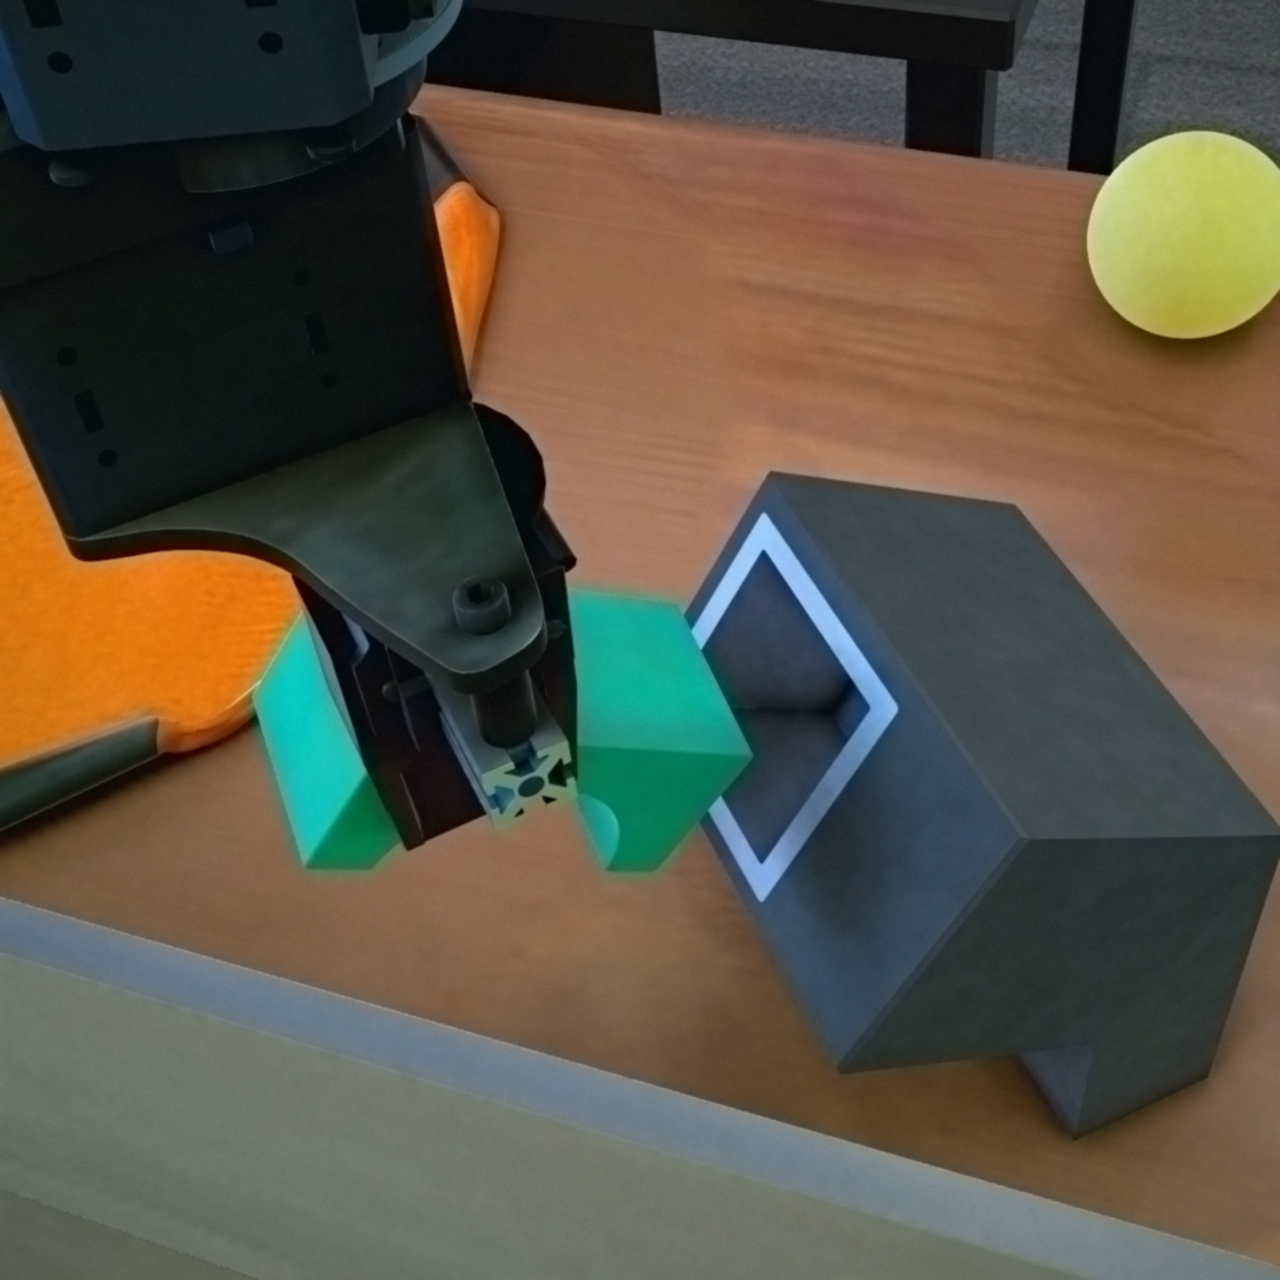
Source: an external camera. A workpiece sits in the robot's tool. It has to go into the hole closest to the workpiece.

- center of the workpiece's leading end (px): (667, 737)
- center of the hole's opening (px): (762, 705)
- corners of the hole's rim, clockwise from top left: (763, 547), (871, 708), (761, 866), (668, 703)
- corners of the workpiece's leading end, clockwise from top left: (680, 601), (756, 755), (655, 873), (588, 721)
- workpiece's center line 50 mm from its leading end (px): (382, 718)
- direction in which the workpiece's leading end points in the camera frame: [0.79, 0.08, 0.61]
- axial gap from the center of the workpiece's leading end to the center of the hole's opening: 16.0 mm
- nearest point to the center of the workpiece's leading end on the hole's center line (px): (681, 702)
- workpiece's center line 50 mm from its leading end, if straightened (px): (375, 730)
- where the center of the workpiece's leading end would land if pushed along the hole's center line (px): (749, 739)
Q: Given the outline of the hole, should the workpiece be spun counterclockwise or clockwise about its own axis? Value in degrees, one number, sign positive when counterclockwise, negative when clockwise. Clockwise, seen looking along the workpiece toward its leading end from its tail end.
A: 5
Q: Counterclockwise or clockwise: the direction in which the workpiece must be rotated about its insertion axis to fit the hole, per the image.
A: counterclockwise
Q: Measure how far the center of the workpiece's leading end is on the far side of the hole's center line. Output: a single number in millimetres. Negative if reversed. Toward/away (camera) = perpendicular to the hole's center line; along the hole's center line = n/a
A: 3.1
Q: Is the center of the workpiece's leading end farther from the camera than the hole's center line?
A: yes
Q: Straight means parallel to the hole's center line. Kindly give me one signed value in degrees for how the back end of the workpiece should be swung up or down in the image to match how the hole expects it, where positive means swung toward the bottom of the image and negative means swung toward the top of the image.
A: +2°
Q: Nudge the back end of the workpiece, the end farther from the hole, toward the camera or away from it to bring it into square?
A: Away from it
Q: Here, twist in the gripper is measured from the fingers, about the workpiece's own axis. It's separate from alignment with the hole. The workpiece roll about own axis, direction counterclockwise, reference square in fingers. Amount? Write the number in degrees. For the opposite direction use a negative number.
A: -8
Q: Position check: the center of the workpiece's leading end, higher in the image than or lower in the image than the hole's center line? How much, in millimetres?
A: lower, 5.4 mm
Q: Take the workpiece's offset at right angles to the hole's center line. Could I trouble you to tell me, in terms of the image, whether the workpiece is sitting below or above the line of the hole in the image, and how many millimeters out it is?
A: Below, 5.4 mm
